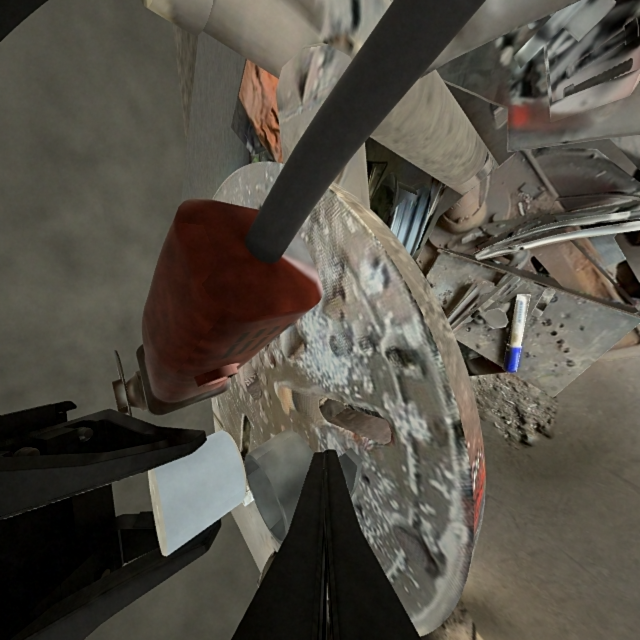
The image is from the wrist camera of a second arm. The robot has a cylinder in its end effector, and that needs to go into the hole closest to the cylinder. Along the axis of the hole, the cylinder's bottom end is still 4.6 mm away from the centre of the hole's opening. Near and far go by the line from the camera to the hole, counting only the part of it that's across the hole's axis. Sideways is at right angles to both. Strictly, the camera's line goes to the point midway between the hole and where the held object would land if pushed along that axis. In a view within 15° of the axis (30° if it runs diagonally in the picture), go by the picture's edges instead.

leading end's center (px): [232, 463]
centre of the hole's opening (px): [263, 497]
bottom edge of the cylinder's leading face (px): [244, 500]
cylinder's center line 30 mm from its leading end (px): [161, 503]
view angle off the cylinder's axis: 74.0°
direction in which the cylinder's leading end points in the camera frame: [0.71, -0.09, 0.70]
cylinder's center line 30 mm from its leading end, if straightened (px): [162, 508]
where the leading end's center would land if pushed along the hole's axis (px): [241, 457]
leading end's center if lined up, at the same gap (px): [254, 505]
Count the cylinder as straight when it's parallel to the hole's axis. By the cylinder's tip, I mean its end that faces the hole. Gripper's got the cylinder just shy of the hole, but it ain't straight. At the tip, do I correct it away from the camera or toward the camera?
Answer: Toward
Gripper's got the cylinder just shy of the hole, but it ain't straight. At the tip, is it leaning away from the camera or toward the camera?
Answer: Away
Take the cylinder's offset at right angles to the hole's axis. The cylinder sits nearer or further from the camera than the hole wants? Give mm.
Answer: Further, 11.0 mm.
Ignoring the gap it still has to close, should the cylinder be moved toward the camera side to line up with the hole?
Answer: Yes
